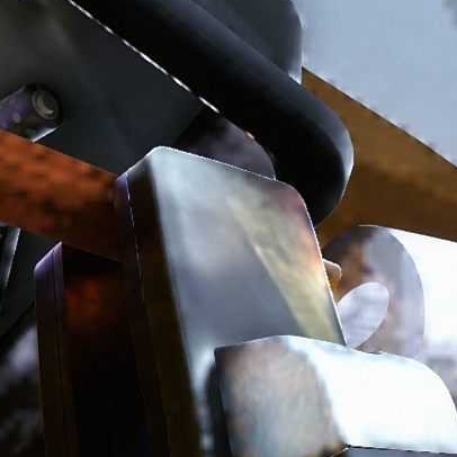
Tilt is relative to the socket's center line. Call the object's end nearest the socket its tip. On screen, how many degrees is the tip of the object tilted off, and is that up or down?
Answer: 9°, down
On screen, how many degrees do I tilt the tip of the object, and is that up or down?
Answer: 9°, up
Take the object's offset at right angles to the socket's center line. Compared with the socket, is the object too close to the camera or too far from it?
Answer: Too close
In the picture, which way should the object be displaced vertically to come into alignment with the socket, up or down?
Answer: Down
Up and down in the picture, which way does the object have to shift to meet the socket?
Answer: Down
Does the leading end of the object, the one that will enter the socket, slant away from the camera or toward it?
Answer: toward
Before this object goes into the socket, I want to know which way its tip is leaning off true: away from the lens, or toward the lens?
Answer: Toward the lens
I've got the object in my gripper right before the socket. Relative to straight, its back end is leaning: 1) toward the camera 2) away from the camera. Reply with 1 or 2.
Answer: 2
